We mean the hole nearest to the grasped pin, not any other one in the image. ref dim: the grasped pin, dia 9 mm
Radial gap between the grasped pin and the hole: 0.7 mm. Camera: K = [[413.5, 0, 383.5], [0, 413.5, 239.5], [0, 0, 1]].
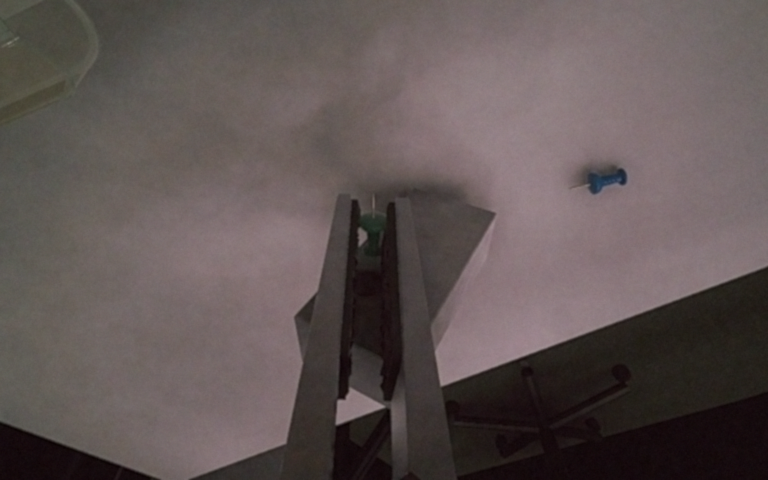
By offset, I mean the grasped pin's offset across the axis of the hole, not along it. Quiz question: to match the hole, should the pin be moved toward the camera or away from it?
Toward it
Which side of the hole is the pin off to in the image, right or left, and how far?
Right, 2.2 mm
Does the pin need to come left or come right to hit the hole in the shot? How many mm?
Left, 2.2 mm
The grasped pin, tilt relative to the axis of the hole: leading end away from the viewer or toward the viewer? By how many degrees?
Toward, 1°
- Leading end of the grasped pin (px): (373, 250)
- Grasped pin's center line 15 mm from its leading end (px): (373, 212)
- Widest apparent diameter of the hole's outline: 33 px
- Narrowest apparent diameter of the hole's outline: 24 px
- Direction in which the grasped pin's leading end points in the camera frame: [-0.02, 0.78, 0.63]
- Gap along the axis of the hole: 4.7 mm
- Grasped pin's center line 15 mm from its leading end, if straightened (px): (373, 212)
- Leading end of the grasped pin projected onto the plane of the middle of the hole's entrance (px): (373, 261)
